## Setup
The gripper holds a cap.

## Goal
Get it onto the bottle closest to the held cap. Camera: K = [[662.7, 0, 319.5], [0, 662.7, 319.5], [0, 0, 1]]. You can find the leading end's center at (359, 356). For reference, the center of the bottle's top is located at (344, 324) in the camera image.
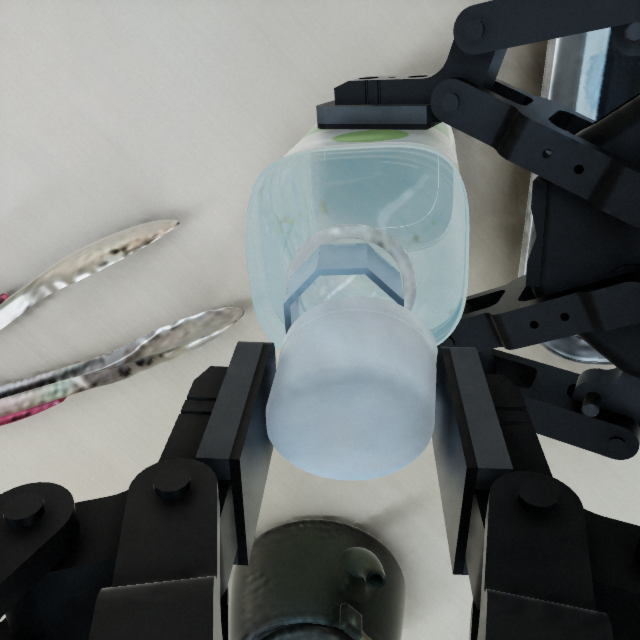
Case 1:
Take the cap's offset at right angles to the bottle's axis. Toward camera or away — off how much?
3.6 mm away from the camera.
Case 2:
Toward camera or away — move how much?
3.6 mm toward the camera.
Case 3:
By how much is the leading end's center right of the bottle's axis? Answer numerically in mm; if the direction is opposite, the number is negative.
3.1
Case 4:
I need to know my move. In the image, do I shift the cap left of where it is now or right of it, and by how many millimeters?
Left of it, 3.1 mm
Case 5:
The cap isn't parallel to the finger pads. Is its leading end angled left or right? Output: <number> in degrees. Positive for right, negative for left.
0
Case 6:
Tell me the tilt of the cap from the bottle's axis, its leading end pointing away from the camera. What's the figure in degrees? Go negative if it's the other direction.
-15
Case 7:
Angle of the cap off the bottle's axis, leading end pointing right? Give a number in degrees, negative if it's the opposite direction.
0
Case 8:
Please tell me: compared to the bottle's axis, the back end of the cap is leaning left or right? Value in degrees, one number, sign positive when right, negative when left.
0
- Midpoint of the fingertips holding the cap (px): (354, 401)
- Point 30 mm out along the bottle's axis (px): (341, 397)
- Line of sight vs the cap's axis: 43°
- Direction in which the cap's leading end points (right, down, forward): [0.06, -0.64, 0.77]
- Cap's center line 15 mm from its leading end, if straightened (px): (358, 394)
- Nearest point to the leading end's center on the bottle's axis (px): (344, 340)
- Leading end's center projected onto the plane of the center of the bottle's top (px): (359, 340)
